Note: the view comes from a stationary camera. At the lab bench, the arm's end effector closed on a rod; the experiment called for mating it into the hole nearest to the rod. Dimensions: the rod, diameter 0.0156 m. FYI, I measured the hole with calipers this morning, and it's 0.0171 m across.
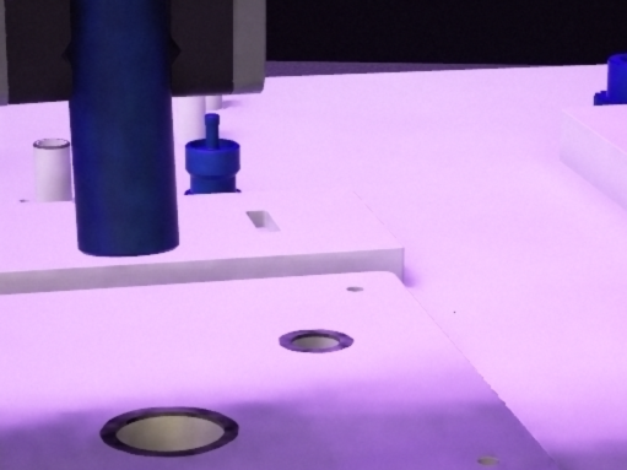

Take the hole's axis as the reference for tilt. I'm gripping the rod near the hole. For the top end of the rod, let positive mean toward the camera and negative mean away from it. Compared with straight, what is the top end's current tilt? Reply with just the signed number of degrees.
-7
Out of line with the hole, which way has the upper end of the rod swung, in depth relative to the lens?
Away from the lens
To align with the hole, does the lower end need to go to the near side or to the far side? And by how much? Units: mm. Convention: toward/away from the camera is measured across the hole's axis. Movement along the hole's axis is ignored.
Near side, 4 mm
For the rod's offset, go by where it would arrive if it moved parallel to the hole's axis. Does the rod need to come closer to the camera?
Yes.
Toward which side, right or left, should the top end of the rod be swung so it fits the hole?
right
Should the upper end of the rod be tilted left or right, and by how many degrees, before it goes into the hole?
Right, 2 degrees
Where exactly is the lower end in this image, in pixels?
x=129, y=249
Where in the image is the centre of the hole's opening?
x=170, y=431
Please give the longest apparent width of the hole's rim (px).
109 px
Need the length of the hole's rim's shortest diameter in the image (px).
39 px
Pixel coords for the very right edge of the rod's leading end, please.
x=179, y=246
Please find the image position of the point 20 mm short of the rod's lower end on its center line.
x=121, y=120
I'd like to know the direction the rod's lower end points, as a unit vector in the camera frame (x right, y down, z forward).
[0.02, 0.98, 0.21]
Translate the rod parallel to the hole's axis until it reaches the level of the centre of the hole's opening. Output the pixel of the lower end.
x=134, y=423
